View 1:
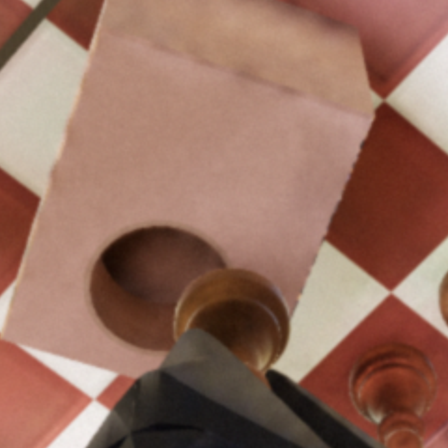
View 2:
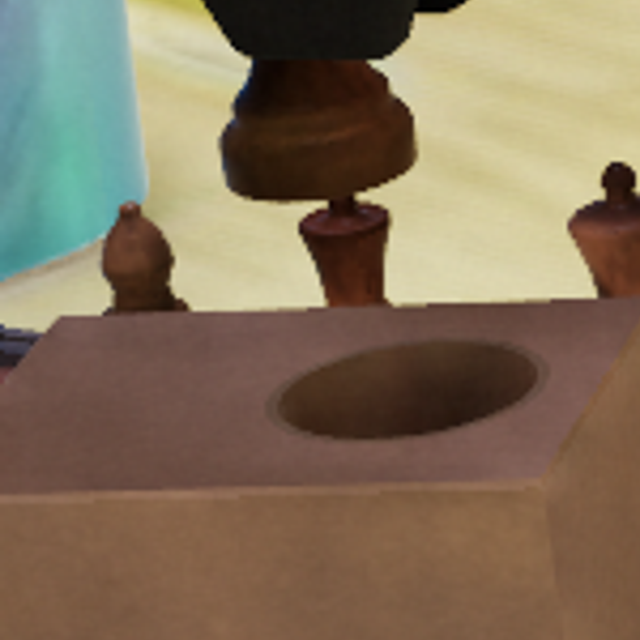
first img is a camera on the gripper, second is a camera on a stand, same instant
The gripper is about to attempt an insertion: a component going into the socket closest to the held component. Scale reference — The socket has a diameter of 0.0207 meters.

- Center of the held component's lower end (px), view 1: (232, 317)
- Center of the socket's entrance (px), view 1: (160, 289)
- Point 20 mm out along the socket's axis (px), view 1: (153, 360)
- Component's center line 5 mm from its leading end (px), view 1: (232, 335)
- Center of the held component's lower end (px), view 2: (322, 172)
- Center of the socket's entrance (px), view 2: (408, 390)
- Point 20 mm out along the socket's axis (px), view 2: (374, 151)
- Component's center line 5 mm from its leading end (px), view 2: (313, 112)
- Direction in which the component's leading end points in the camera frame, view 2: [0.11, 0.94, 0.31]
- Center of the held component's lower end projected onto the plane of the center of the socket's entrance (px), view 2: (348, 353)
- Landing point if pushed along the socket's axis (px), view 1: (233, 265)
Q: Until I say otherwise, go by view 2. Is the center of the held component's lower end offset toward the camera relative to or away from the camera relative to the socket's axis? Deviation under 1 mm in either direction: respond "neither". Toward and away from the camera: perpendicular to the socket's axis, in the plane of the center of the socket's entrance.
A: Away
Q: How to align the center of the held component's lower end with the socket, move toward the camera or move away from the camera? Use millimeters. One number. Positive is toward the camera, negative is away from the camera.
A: 10.4
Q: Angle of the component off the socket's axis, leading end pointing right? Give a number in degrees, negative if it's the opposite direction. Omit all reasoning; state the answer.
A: 0
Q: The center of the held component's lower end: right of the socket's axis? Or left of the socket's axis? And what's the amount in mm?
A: Left, 4.3 mm
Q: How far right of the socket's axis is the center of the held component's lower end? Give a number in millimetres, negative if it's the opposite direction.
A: -4.3
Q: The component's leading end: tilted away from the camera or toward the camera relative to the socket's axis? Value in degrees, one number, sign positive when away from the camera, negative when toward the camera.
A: -1
